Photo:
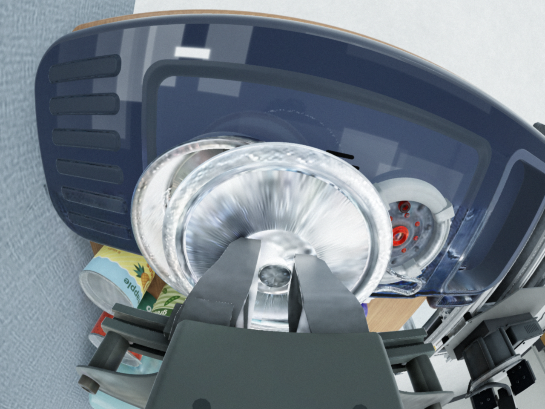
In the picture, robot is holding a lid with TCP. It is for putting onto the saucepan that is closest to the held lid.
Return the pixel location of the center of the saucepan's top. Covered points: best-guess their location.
(225, 246)

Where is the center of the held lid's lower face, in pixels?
(276, 260)

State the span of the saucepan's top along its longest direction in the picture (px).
211

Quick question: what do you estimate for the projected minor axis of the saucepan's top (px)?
170

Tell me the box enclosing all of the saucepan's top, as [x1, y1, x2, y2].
[129, 137, 335, 312]

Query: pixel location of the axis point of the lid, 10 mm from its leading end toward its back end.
(275, 275)

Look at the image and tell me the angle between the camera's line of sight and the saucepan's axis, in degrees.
41

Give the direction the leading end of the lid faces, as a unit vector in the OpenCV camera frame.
[0.05, -0.44, 0.90]

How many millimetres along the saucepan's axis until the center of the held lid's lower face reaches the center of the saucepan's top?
5.7 mm

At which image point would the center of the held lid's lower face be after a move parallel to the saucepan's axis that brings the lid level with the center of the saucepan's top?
(276, 251)

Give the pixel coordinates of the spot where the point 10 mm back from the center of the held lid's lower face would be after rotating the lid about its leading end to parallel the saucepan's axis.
(274, 276)

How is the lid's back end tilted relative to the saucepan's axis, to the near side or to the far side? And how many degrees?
3° to the near side

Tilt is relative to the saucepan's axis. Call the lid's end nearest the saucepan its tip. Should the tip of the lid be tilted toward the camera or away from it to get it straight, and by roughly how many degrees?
Toward the camera, 3°
